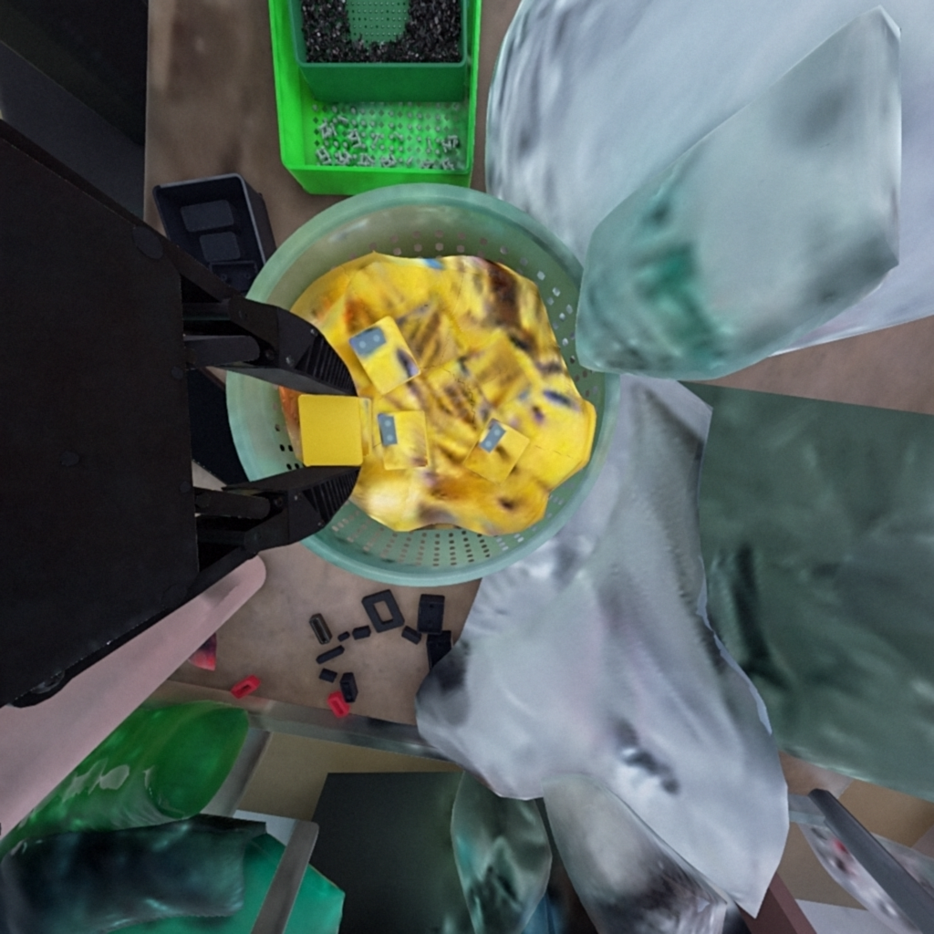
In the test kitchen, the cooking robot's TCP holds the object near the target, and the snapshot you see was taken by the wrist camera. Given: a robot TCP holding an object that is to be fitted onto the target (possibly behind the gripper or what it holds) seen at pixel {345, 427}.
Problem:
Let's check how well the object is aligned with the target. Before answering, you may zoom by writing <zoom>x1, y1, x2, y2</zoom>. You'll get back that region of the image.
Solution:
<zoom>280, 360, 410, 490</zoom>
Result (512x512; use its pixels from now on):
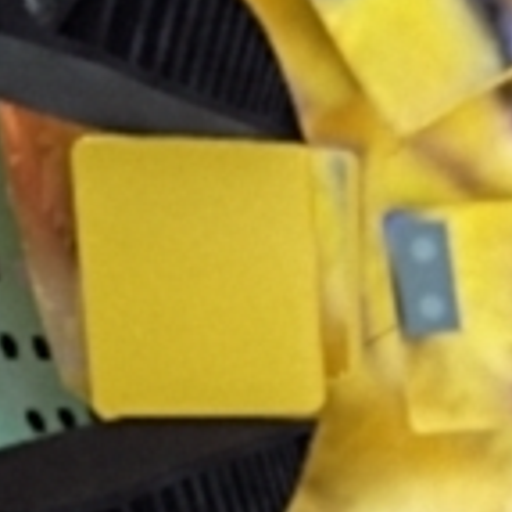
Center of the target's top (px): (258, 264)
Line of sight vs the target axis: 22°
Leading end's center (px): (210, 278)

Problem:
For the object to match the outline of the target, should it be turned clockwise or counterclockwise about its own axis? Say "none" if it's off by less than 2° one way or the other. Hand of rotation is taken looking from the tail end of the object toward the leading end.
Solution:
Clockwise

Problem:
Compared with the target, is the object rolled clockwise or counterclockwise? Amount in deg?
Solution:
Counterclockwise, 4°
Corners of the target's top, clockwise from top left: (159, 139), (348, 153), (351, 382), (171, 370)
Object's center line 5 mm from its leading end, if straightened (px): (196, 283)

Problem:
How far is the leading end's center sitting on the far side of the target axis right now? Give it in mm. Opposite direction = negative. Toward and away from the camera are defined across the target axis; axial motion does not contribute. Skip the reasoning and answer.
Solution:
-3.7

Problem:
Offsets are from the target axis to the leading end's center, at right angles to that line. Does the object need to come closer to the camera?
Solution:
No.

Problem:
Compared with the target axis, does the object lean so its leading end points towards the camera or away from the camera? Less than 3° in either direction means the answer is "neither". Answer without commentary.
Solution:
Away

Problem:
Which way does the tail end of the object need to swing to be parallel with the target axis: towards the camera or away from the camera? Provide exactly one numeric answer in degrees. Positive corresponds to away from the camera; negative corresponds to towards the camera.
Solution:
+9
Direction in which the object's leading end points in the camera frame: [-0.14, -0.14, 0.98]
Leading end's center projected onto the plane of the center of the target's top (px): (278, 257)

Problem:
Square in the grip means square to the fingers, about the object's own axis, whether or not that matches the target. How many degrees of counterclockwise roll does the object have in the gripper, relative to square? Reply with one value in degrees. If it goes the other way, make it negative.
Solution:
+2
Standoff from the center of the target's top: 28.3 mm
